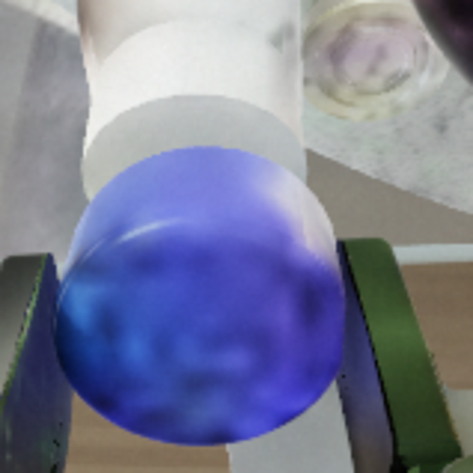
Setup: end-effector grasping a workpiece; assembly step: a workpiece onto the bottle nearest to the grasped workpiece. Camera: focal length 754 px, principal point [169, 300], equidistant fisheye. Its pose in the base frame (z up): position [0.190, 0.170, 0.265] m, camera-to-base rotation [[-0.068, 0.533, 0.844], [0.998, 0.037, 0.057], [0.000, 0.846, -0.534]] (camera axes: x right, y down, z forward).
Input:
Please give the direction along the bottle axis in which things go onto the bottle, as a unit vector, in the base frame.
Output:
[0.00, 0.00, -1.00]
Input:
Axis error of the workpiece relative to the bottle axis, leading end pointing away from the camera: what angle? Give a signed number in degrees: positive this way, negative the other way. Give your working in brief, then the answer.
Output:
If it were straight, the workpiece would be seen about 55° from end-on
It's seen about 37° from end-on
Its tail end leans 55 - 37 = 18° towards the camera, so its leading end points away from the camera
So: +18
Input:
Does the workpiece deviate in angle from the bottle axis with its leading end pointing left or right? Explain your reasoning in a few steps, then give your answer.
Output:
Leading end at [203, 268]
10 mm back along its center line: [202, 314]
If it were straight, that would be at [205, 329]
The difference has a component of 2.3 px left
At about 7.46 px/mm, that's 2.3 / 7.46 = 0.3 mm
Its tail end leans asin(0.3 / 10) = 2° that way, so its leading end points right
So: Right
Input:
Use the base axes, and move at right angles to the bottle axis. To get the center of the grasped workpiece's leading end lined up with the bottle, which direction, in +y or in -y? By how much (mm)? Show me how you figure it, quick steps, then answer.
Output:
Move right ≈ -0.8 mm, along [-0.12, 0.99, 0.00]
Move away from the camera ≈ -0.4 mm, along [0.99, 0.12, 0.00]
y: -0.8 × 0.99 + -0.4 × 0.12 = -0.8 mm
So: -y, 0.8 mm
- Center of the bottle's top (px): [195, 181]
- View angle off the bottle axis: 49 degrees
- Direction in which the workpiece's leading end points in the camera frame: [0.05, -0.64, 0.77]
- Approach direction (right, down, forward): [0.00, -0.85, 0.53]
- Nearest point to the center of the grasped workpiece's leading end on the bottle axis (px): [197, 267]
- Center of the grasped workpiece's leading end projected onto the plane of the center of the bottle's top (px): [200, 182]
